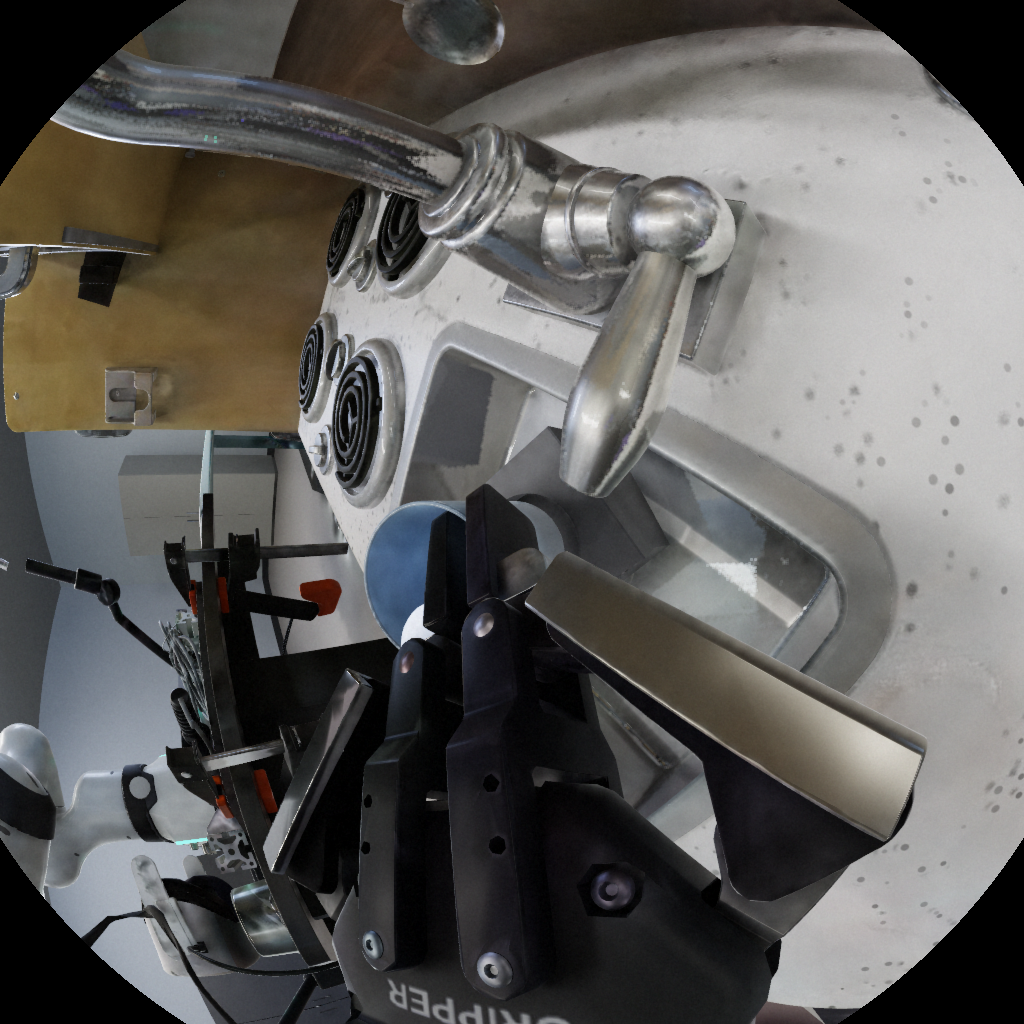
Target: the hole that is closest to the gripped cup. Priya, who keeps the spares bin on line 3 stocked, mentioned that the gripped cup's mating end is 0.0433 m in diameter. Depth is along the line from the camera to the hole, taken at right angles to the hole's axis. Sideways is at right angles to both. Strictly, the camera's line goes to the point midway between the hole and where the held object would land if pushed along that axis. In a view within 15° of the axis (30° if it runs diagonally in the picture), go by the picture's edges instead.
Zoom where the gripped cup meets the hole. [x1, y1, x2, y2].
[430, 440, 650, 660]
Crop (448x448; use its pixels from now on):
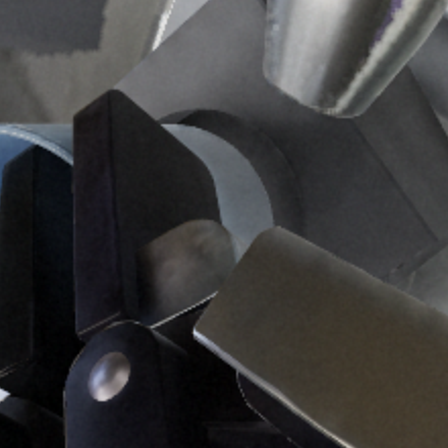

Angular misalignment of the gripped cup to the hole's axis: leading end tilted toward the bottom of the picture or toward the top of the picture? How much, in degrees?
0 degrees

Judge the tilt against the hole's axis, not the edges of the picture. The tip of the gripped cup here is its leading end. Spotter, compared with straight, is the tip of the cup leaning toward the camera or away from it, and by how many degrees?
Away from the camera, 5°
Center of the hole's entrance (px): (202,215)
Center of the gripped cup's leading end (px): (176,226)
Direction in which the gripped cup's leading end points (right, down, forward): [0.40, -0.08, 0.92]
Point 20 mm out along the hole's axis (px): (159,233)
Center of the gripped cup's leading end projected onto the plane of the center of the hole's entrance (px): (205,214)
